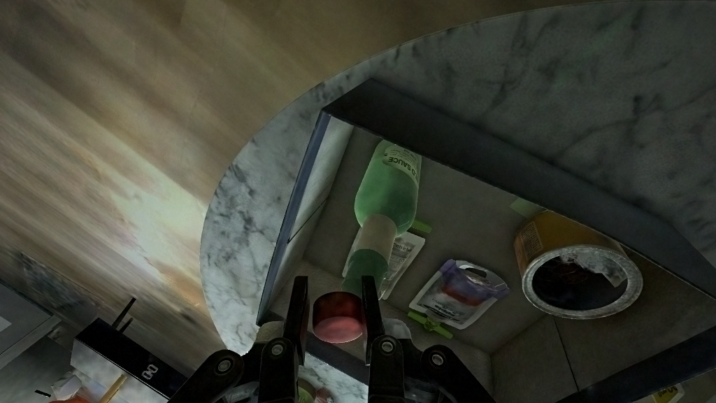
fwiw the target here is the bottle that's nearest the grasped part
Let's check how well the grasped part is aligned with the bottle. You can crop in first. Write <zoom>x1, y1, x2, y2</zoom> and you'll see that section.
<zoom>290, 240, 410, 360</zoom>
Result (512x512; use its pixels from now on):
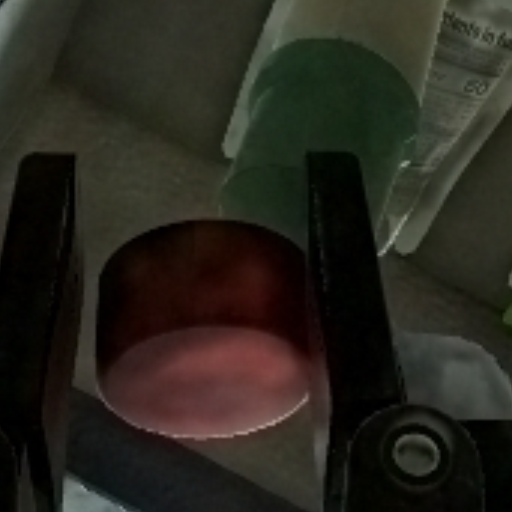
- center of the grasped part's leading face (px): (206,283)
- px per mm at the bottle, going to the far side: 5.1
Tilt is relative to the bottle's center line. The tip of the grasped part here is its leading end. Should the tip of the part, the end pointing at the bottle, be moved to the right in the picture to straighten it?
Yes
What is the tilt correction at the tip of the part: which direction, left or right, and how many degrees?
Right, 21°
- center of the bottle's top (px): (295,225)
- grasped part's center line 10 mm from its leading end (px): (208,357)
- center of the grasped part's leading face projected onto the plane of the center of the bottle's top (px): (236,212)
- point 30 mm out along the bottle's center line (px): (218,431)
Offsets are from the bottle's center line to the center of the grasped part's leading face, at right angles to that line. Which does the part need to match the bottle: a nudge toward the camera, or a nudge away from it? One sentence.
It needs a nudge toward the camera.
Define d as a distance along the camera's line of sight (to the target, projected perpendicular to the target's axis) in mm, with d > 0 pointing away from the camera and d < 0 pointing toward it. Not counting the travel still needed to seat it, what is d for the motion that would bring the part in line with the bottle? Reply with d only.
-2.2
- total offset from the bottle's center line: 7.9 mm
